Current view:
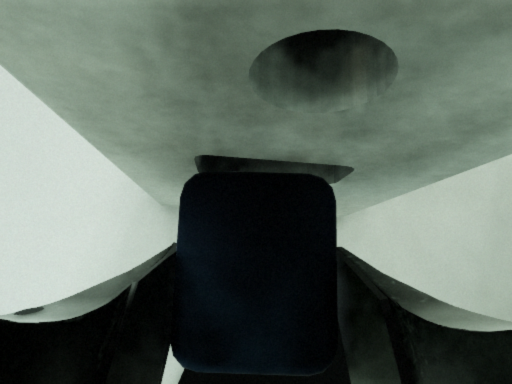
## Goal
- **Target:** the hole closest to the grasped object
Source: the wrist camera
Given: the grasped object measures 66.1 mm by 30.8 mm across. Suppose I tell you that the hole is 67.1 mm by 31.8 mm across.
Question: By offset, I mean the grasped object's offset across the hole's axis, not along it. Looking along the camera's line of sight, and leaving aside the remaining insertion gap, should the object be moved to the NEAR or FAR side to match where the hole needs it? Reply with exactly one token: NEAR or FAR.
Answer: NEAR
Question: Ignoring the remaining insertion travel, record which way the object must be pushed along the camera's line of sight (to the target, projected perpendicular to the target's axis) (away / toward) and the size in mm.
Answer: Toward, 4.0 mm
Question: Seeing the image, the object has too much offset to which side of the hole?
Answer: The left
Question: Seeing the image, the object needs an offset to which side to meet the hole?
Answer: The right
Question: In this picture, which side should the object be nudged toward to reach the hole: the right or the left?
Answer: It should be nudged toward the right.
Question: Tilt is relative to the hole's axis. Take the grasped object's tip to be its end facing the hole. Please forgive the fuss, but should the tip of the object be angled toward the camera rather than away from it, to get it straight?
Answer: No
